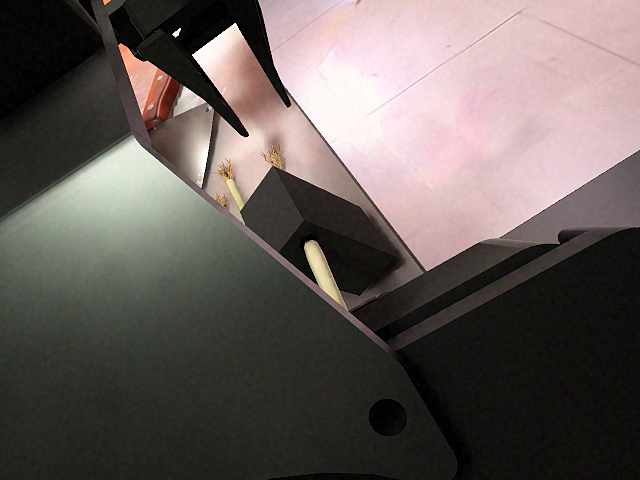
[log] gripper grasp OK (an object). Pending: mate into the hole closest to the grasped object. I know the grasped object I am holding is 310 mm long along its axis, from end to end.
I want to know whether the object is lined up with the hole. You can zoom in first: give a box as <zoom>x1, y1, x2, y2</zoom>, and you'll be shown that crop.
<zoom>250, 190, 350, 290</zoom>
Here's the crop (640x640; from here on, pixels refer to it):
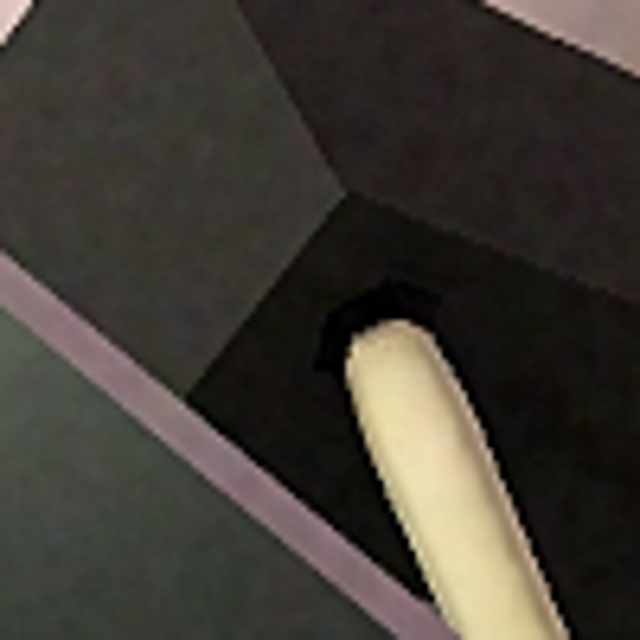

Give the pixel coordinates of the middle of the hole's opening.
(377, 332)

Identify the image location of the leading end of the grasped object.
(380, 338)

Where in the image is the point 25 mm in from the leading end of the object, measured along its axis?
(501, 616)

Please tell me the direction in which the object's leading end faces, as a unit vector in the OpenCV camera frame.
[-0.31, -0.67, 0.68]

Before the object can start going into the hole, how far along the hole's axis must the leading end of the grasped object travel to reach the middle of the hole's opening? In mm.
2.5 mm

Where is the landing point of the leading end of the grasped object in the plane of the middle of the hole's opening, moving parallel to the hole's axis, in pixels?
(367, 314)

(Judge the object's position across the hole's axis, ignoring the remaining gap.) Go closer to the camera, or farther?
Farther.

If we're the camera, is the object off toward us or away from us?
toward us

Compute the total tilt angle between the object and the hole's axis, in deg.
4°
